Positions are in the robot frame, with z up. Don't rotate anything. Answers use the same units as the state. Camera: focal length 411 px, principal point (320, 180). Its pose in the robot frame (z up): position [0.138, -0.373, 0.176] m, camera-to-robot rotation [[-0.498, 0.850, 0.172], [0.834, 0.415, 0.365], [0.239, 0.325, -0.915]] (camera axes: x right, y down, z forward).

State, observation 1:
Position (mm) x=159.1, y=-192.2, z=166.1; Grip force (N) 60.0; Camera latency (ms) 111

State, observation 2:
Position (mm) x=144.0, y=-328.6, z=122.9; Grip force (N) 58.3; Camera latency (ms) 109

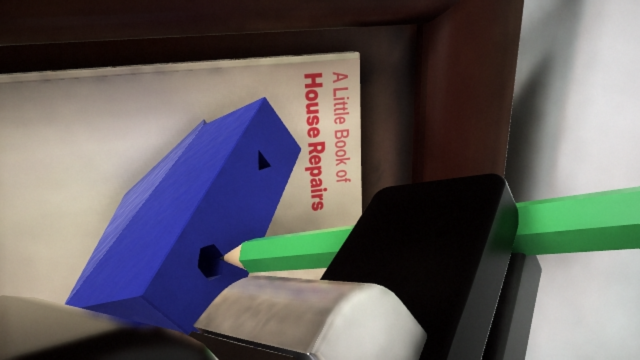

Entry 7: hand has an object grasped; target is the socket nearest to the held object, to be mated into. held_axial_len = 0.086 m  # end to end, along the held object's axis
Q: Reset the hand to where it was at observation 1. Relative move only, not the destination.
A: x=15.1, y=136.4, z=43.2

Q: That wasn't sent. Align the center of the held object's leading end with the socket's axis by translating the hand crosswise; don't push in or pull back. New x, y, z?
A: x=144.4, y=-329.8, z=124.2
